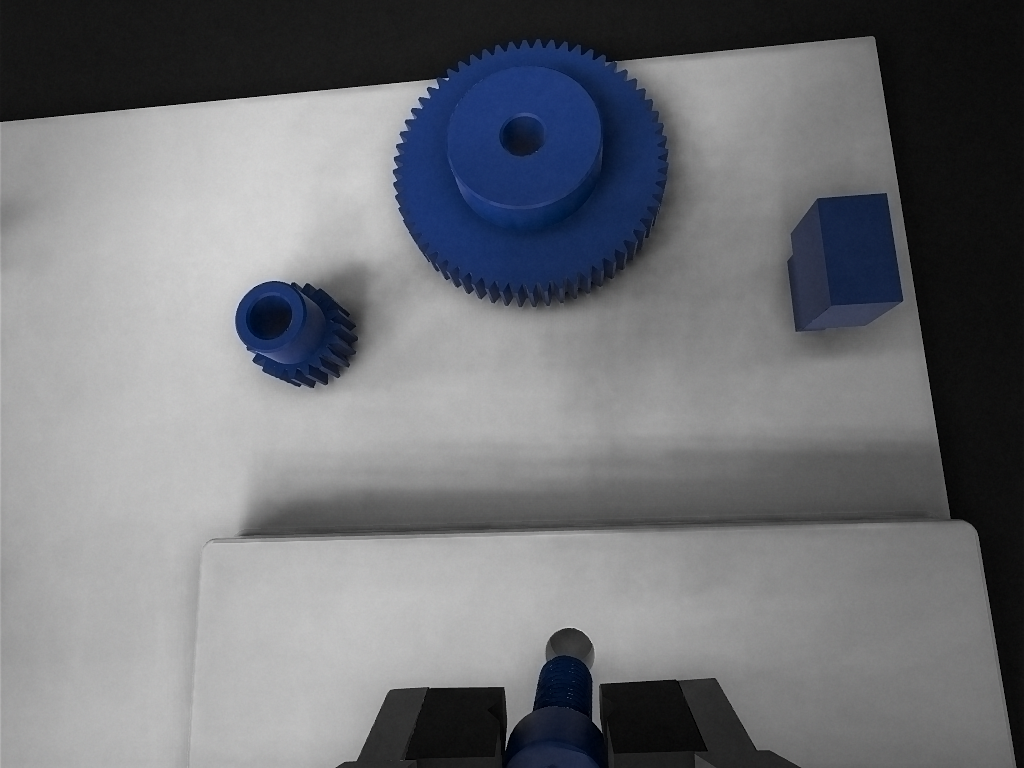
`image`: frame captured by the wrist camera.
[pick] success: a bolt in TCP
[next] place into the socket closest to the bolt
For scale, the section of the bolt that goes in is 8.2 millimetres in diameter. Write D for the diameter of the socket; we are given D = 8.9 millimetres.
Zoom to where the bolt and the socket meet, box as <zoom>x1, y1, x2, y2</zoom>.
<zoom>450, 508, 710, 768</zoom>
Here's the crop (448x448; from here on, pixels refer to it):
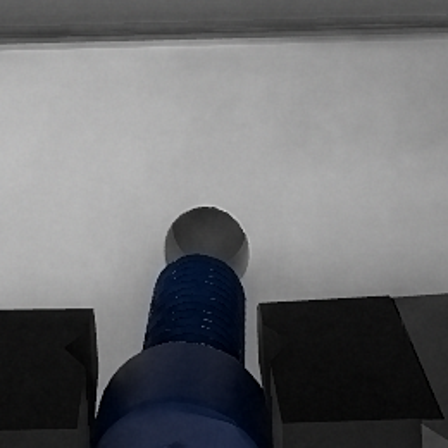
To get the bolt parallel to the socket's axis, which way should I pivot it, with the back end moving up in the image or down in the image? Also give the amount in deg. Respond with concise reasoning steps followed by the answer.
Leading end at (199, 296)
20 mm back along its center line: (186, 427)
If it were straight, that would be at (191, 369)
The difference has a component of 60.7 px down in the image
At about 15.11 px/mm, that's 60.7 / 15.11 = 4.0 mm
Its back end leans asin(4.0 / 20) = 12° that way, so its leading end points up in the image
Answer: Up, 12°
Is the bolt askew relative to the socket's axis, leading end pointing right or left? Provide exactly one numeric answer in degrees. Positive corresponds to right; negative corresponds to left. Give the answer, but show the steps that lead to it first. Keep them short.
Leading end at (199, 296)
20 mm back along its center line: (186, 427)
If it were straight, that would be at (191, 369)
The difference has a component of 5.9 px left
At about 13.93 px/mm, that's 5.9 / 13.93 = 0.4 mm
Its back end leans asin(0.4 / 20) = 1° that way, so its leading end points right
Answer: 1
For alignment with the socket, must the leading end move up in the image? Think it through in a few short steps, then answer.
Leading end at (199, 296), socket at (206, 250)
Gap along the axis ≈ 21.7 mm
Pushed straight in, it lands at (204, 244)
Its miss has a component of 6.1 px up in the image
Scale that way ≈ 9.75 px/mm
Offset = 6.1 / 9.75 = 0.6 mm
Answer: No
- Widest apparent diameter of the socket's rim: 89 px
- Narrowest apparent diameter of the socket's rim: 81 px
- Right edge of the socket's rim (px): (248, 251)
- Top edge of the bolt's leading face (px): (197, 250)
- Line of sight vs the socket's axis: 12°
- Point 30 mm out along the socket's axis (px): (199, 331)
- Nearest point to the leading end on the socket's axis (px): (201, 304)
